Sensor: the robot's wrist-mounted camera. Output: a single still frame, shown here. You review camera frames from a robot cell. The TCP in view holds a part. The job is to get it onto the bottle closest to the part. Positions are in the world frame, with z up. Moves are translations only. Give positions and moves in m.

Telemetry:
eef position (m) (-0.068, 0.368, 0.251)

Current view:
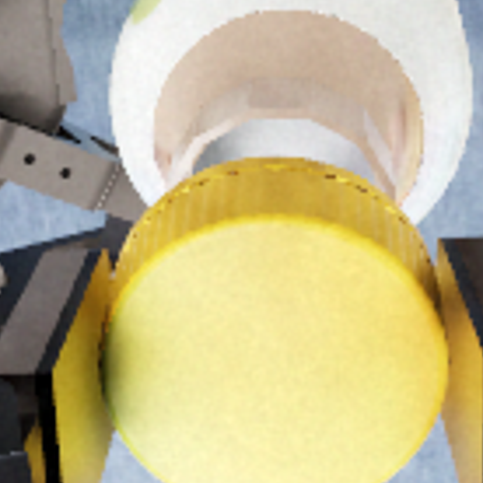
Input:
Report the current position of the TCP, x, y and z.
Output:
(-0.068, 0.368, 0.251)
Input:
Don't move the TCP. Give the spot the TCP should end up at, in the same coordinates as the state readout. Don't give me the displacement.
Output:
(-0.068, 0.368, 0.251)
